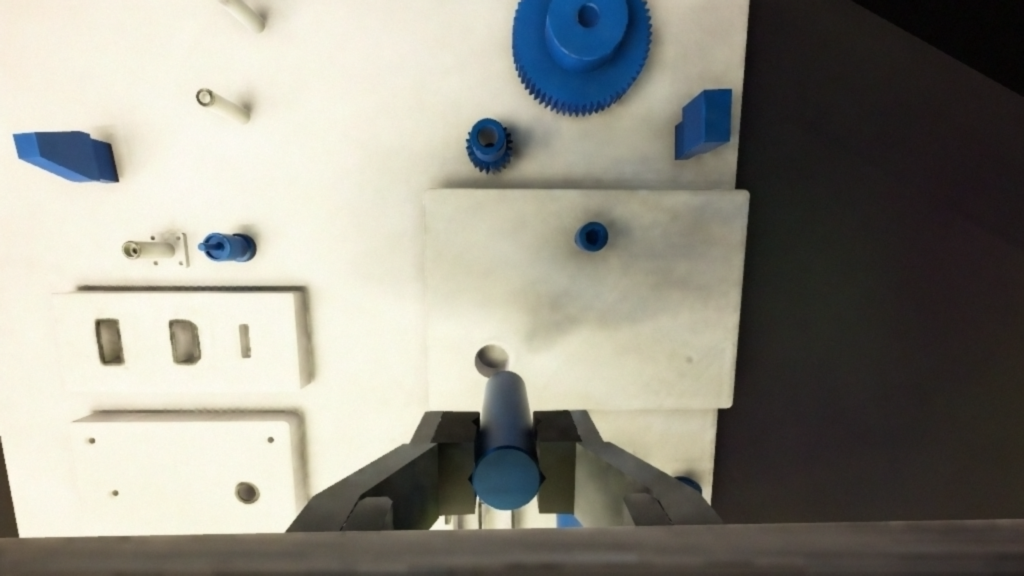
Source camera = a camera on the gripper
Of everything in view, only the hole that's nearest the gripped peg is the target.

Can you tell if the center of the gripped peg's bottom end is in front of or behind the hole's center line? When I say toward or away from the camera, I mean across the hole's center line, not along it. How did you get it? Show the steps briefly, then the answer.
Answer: Leading end at (505, 390), hole at (492, 361)
Gap along the axis ≈ 32.9 mm
Pushed straight in, it lands at (506, 360)
Its miss has a component of 1.8 px toward the viewer
Scale that way ≈ 2.01 px/mm
Offset = 1.8 / 2.01 = 0.9 mm
Answer: in front
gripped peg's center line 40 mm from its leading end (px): (506, 454)
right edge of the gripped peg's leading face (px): (526, 391)
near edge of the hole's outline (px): (493, 344)
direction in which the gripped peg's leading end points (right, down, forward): [-0.03, -0.09, 1.00]
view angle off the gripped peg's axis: 23°
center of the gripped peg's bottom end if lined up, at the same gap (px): (487, 390)
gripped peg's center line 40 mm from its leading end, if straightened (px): (503, 458)
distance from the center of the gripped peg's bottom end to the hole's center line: 6.8 mm
